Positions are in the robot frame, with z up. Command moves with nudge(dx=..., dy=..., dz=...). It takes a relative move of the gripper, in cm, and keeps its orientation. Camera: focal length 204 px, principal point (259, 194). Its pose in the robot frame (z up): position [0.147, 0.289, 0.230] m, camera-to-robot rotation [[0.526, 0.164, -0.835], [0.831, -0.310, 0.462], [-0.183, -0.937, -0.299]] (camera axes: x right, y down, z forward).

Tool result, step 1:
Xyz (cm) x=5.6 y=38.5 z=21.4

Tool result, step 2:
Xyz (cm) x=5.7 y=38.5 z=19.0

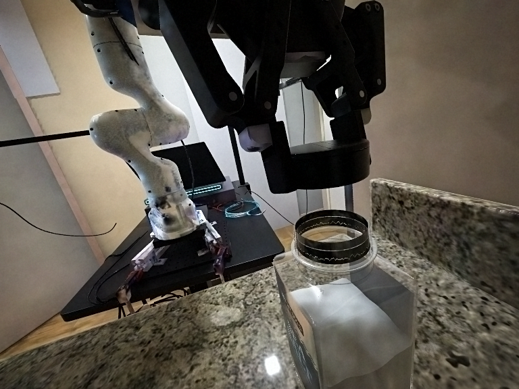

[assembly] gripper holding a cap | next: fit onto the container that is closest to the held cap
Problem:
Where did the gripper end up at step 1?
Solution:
x=5.6 y=38.5 z=21.4
